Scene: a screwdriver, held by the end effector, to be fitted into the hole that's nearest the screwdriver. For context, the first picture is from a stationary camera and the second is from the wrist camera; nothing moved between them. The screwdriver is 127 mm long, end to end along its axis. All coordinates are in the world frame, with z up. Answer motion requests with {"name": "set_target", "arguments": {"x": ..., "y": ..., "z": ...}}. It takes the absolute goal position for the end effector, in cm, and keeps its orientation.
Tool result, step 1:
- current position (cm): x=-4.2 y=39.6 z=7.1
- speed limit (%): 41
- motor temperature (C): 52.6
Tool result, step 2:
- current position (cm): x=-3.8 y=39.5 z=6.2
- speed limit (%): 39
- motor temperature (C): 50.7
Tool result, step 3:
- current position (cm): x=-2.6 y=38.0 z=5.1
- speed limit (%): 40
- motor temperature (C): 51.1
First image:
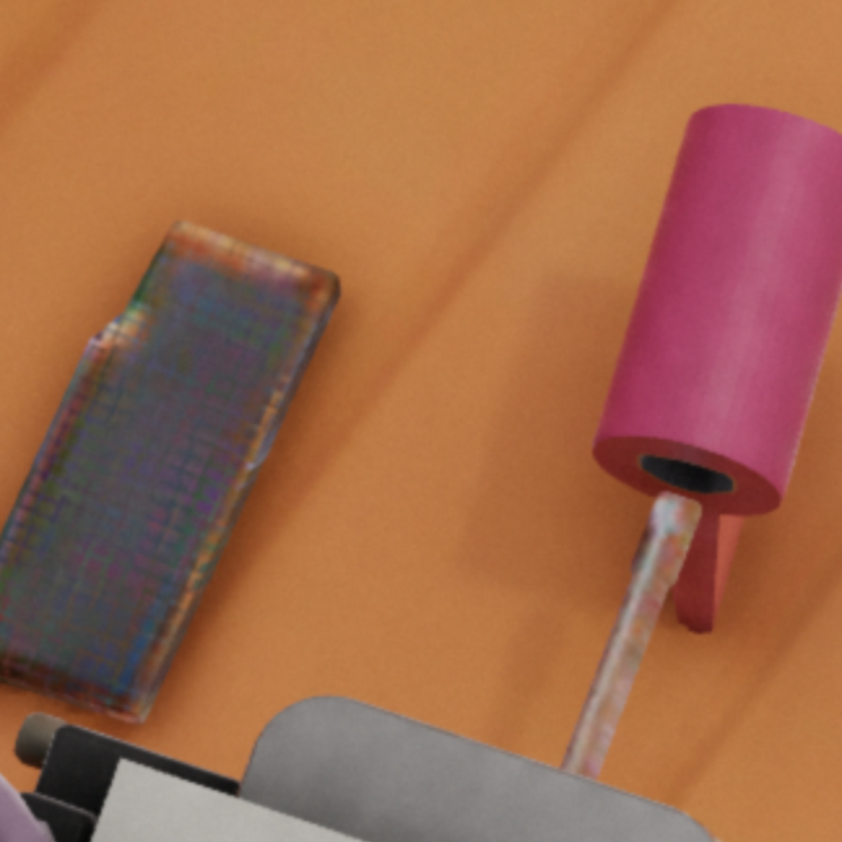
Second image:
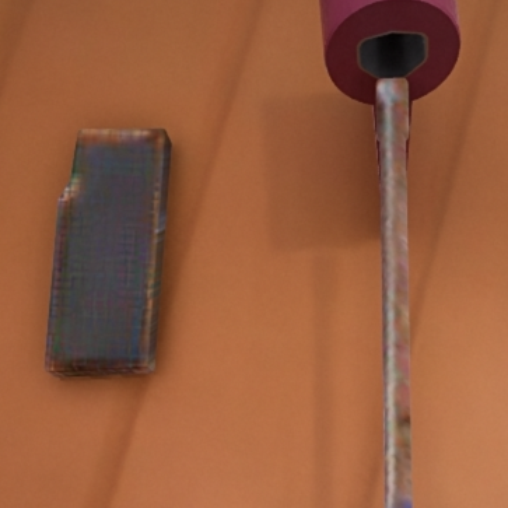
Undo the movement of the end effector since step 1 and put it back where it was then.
{"name": "set_target", "arguments": {"x": -4.2, "y": 39.6, "z": 7.1}}
